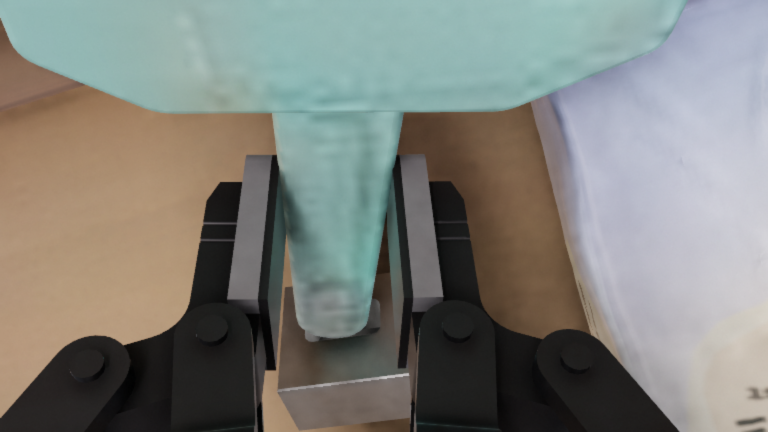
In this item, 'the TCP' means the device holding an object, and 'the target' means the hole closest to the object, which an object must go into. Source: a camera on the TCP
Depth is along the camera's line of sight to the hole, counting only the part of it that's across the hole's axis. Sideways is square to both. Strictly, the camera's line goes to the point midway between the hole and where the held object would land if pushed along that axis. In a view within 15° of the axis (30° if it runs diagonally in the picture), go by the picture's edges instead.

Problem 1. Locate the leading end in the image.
[333, 324]

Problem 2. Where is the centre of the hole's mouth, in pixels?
[342, 319]

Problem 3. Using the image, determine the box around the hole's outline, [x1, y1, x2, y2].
[304, 297, 380, 342]

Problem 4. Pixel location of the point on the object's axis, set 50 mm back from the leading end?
[335, 200]

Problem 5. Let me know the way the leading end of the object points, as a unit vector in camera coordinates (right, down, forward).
[-0.06, 0.62, 0.78]

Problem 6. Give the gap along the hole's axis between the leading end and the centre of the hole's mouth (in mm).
3 mm

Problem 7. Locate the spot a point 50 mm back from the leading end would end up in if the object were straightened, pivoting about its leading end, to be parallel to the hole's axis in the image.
[277, 191]

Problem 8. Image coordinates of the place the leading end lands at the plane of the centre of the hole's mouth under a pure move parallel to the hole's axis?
[336, 332]

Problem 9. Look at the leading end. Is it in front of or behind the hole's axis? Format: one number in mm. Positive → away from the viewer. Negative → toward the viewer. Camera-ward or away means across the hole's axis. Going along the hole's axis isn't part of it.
-3

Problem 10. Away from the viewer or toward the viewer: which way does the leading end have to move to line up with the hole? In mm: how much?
Away, 3 mm

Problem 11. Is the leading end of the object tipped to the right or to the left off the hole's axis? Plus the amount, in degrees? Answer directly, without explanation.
Left, 12.0°

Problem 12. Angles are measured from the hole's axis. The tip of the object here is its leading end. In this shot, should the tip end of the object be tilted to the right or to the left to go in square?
It should be tilted to the right.

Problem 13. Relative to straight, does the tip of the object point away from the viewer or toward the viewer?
away

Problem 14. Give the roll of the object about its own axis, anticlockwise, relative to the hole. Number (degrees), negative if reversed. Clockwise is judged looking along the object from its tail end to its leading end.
0.2

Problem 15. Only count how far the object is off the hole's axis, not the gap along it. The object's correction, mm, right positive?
3 mm

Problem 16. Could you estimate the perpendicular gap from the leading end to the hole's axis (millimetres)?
4 mm
